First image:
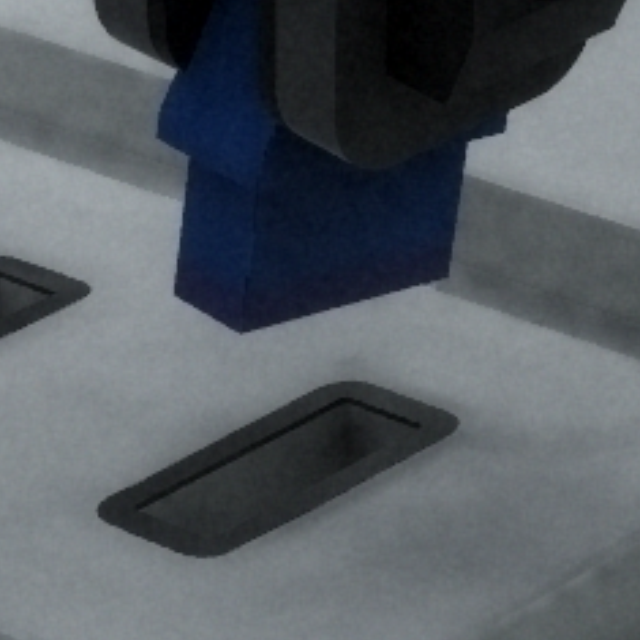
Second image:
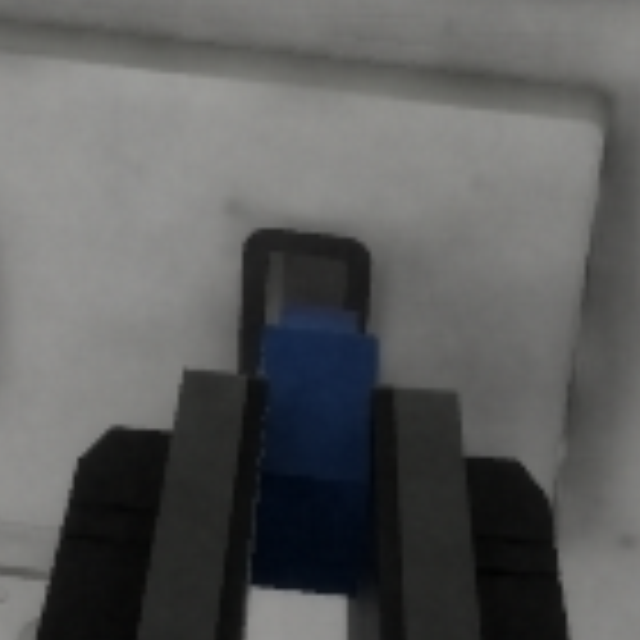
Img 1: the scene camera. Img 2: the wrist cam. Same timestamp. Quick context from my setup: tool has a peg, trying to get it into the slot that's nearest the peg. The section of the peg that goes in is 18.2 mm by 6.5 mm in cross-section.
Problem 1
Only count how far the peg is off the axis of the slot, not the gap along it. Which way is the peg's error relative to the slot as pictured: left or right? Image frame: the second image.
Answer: Right

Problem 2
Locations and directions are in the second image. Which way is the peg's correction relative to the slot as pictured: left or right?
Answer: Left

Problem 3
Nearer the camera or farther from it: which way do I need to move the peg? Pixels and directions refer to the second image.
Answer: Farther from it.

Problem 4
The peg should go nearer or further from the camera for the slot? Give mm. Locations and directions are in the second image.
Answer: Further, 2.4 mm.

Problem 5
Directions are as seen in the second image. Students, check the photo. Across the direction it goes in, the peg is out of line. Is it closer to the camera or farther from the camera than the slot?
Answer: Closer

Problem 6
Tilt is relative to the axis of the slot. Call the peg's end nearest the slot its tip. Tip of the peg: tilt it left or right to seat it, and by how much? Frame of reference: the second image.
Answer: Right by 6°

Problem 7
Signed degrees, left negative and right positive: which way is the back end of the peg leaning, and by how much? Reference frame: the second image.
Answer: +6°

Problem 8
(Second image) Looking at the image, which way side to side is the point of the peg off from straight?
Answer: Left

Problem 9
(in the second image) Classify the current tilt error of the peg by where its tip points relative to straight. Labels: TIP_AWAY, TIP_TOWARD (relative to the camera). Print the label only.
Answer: TIP_AWAY

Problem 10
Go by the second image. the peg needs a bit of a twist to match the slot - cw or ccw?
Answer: ccw

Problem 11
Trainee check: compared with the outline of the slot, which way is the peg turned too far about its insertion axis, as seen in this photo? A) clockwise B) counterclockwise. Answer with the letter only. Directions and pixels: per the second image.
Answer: A
